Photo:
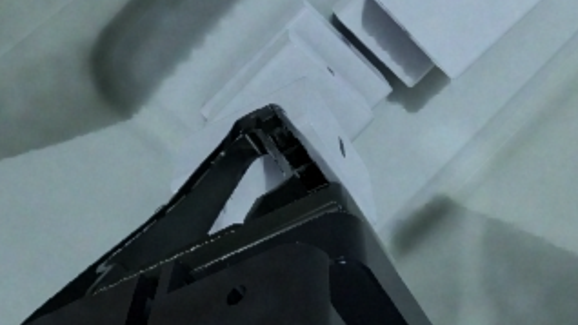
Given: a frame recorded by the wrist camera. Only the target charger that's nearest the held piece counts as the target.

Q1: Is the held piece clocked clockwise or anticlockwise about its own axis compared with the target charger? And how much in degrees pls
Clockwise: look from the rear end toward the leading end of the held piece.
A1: clockwise, 16 degrees
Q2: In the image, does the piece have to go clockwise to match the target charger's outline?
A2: No.
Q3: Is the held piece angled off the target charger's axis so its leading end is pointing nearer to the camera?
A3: yes
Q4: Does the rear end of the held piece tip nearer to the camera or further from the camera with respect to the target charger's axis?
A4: further
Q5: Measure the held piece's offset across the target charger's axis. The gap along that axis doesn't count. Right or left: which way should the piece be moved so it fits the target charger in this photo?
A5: right
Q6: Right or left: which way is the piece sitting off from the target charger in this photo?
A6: left
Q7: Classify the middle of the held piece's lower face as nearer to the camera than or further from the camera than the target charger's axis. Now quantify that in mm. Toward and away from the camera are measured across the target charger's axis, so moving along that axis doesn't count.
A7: further, 1.4 mm
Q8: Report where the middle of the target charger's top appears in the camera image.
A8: (289, 126)
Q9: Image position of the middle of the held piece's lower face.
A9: (277, 152)
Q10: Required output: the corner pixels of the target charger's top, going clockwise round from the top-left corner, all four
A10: (292, 41), (375, 118), (287, 208), (203, 134)
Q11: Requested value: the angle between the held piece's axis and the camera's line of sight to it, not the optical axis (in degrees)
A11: 34 degrees
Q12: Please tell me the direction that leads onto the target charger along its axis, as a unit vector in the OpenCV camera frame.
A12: [-0.04, -0.12, 0.99]
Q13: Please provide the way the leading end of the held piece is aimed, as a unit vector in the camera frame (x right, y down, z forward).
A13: [-0.02, -0.35, 0.94]
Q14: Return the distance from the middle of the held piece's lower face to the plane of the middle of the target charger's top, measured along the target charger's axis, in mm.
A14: 19.9 mm
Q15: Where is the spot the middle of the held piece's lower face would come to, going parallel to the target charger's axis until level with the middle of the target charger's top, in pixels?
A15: (277, 131)
